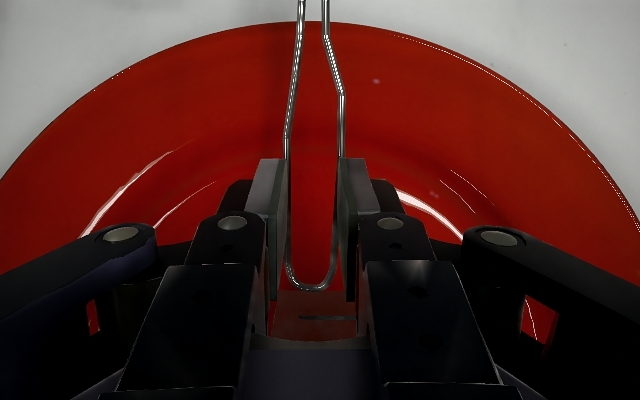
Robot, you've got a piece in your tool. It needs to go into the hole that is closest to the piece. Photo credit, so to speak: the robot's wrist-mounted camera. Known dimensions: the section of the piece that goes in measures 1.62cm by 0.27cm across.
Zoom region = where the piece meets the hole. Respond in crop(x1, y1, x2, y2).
crop(190, 70, 450, 330)
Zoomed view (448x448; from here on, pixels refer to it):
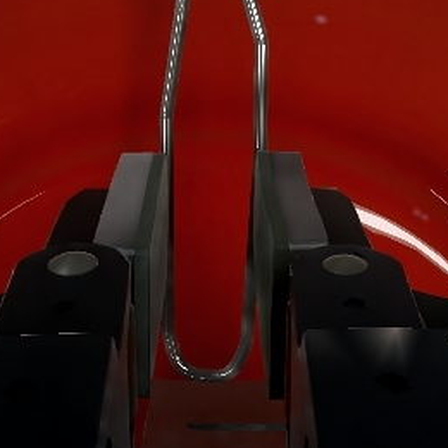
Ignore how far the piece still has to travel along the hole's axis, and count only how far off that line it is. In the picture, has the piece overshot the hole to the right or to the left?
It has overshot to the left.
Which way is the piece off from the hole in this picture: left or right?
left
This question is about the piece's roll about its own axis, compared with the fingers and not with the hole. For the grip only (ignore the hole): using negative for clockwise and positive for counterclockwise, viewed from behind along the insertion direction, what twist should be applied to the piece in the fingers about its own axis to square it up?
15°
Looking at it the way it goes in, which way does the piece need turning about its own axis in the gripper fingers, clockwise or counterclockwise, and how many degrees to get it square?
15° counterclockwise
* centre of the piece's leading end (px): (204, 381)
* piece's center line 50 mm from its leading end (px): (213, 82)
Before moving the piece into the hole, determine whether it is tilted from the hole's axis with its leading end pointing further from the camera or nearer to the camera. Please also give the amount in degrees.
further, 10 deg
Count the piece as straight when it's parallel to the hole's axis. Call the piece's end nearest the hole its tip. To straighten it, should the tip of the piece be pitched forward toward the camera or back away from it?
The tip should be pitched forward toward the camera.
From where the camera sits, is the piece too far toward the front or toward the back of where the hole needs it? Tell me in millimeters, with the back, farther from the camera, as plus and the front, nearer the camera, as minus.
+7.6 mm
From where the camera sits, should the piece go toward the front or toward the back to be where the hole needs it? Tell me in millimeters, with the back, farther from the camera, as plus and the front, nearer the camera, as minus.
-7.6 mm
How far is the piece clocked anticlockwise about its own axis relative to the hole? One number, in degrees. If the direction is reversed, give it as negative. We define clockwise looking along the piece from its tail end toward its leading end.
-16
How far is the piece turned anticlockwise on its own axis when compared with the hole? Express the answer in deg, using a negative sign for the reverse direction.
-16
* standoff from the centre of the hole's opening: 5.2 mm
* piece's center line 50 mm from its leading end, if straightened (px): (211, 81)
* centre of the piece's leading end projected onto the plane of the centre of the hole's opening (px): (204, 411)
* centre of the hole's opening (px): (239, 427)
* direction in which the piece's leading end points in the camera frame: [-0.03, 0.96, 0.26]
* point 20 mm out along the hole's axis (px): (242, 304)
